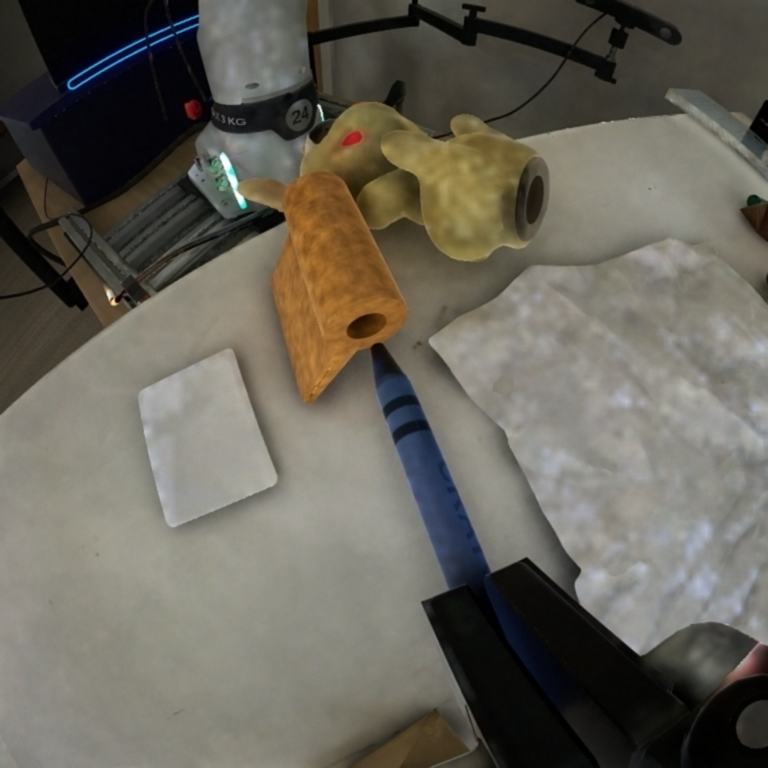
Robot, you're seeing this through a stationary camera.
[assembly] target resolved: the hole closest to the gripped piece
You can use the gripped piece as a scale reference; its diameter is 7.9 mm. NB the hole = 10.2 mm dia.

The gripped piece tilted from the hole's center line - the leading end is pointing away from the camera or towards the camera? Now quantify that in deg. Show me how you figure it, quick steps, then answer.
If it were straight, the gripped piece would be seen about 62° from end-on
It's seen about 51° from end-on
Its back end leans 62 - 51 = 11° towards the camera, so its leading end points away from the camera
=> Away, 11 degrees

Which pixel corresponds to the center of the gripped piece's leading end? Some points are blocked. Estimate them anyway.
[376, 346]

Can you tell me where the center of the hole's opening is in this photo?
[366, 326]

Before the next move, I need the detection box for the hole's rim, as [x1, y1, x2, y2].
[346, 313, 386, 338]

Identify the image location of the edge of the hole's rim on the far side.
[370, 336]

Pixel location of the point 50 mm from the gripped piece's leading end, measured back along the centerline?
[461, 558]

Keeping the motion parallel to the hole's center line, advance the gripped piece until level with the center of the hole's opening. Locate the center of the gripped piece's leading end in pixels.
[368, 325]

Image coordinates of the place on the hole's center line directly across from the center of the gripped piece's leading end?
[375, 347]
